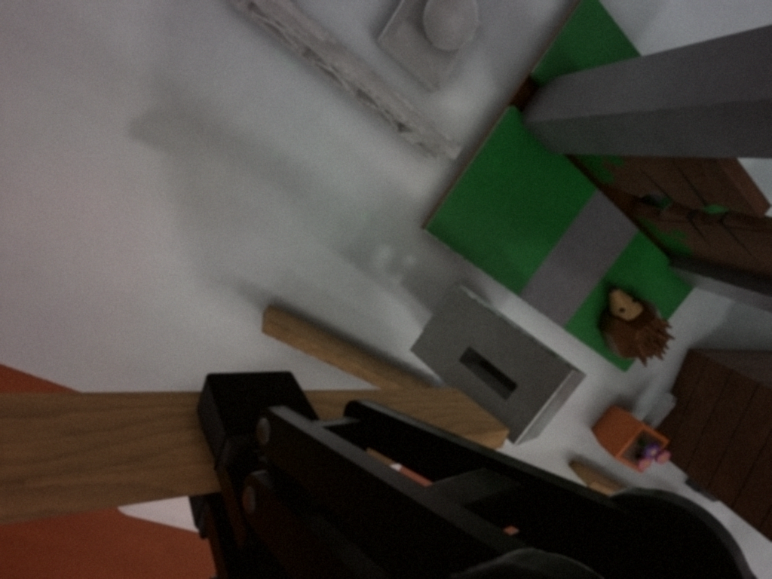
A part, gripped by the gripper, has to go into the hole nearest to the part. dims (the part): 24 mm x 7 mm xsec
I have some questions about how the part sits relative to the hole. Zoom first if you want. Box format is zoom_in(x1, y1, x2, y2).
zoom_in(350, 329, 600, 579)
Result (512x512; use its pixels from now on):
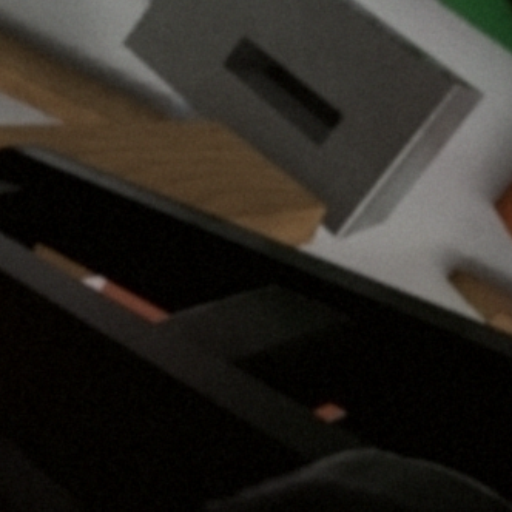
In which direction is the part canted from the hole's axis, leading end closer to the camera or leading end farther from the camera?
closer
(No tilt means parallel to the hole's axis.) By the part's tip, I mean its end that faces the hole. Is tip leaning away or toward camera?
toward
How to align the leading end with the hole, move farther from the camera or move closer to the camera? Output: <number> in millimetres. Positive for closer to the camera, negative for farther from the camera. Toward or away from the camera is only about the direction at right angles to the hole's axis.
-7
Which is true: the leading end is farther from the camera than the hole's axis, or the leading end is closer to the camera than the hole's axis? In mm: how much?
closer, 7 mm
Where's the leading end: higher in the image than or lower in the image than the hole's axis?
lower
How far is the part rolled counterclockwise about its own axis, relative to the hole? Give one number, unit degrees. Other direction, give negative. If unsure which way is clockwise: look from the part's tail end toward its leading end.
10
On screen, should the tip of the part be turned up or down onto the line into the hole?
down
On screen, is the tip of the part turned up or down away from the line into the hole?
up
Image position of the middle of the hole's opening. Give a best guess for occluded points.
[280, 89]
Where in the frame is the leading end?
[262, 179]
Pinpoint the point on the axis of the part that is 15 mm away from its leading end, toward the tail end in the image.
[194, 184]
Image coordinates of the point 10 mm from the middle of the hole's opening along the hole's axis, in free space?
[262, 86]
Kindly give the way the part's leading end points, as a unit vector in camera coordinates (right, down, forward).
[0.79, 0.14, 0.59]
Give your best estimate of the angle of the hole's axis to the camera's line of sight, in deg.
18°
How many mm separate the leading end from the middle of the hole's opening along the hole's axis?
30 mm
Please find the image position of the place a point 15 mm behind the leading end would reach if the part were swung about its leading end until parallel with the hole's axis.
[226, 183]
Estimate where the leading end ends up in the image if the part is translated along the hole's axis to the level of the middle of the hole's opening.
[317, 173]
